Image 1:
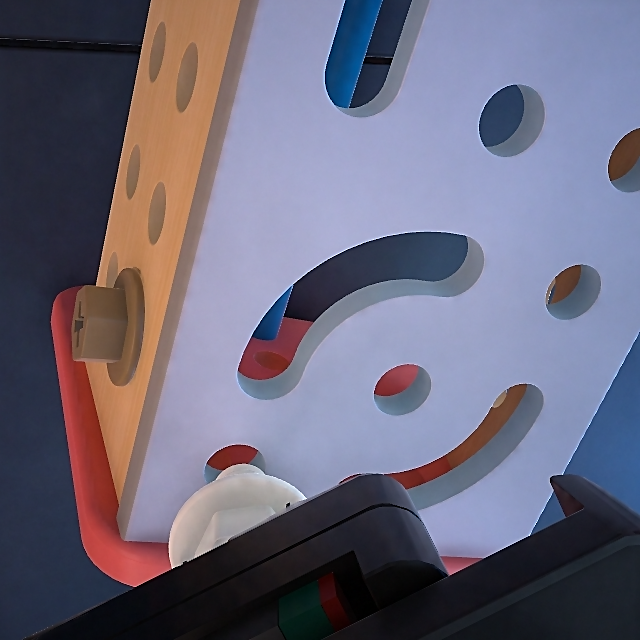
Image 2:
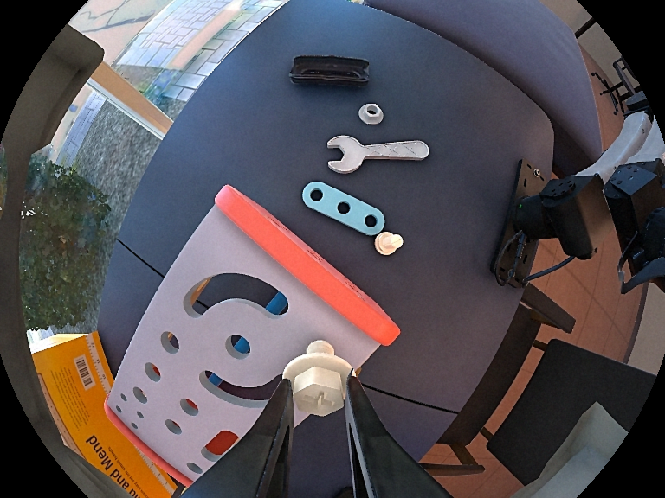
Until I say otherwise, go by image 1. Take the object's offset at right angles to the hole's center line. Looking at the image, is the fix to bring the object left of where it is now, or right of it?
The fix is to bring it left.

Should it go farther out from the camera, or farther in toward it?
Farther in toward the camera, 3.7 mm.

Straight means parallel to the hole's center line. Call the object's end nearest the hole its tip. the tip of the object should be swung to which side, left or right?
left

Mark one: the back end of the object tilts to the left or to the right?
left

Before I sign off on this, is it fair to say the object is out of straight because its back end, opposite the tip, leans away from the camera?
No

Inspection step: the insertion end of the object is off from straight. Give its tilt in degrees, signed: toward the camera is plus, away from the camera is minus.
-13.9°

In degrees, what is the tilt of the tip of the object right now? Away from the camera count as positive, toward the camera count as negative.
+13.9°
